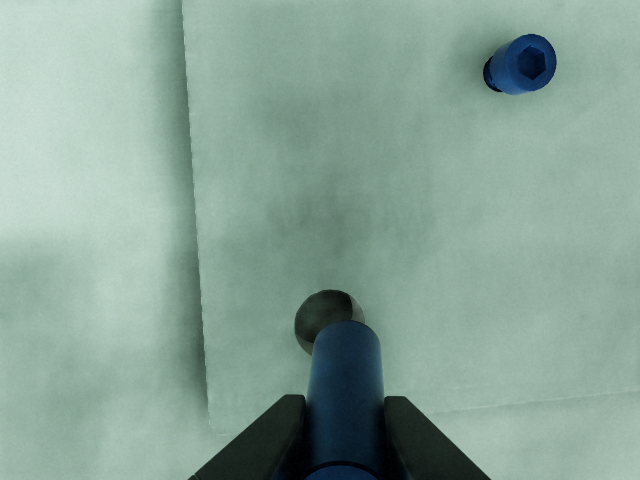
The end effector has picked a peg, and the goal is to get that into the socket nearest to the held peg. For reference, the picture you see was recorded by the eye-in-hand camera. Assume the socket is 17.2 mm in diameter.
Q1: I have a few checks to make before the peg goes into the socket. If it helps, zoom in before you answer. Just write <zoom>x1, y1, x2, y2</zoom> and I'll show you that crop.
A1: <zoom>260, 170, 570, 480</zoom>
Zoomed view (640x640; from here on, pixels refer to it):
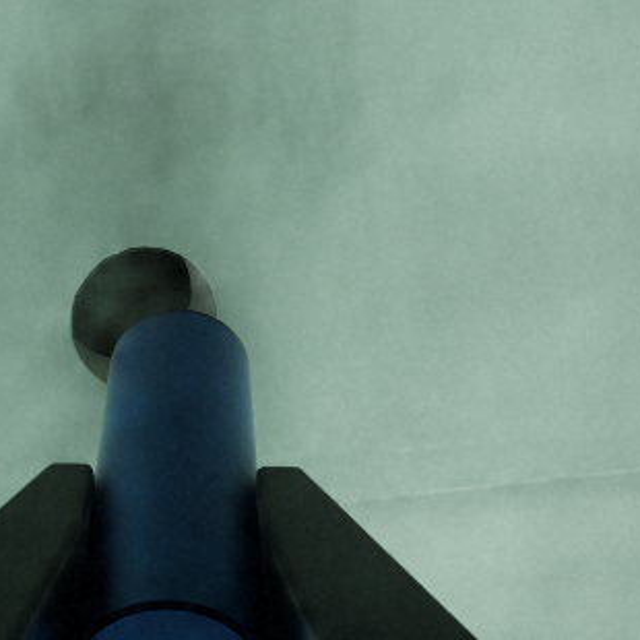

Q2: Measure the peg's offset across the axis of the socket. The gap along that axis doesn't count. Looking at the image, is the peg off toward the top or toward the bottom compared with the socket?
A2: It's off toward the bottom of the image.

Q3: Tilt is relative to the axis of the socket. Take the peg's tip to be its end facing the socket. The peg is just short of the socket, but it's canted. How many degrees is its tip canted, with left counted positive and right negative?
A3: -12°

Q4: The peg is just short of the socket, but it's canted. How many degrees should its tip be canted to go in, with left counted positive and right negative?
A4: +12°

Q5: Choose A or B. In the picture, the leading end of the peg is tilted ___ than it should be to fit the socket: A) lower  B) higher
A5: B

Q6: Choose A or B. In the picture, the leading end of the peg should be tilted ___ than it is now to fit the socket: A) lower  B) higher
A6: A

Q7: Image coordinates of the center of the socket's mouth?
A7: (144, 319)

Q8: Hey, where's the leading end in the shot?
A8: (179, 369)

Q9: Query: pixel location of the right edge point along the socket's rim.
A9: (216, 316)

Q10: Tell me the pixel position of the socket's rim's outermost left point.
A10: (70, 322)

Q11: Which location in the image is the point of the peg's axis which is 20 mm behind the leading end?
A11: (176, 470)

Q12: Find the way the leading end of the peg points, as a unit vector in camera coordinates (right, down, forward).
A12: [0.06, -0.33, 0.94]

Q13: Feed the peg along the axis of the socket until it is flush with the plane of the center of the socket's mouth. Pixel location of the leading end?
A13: (171, 357)
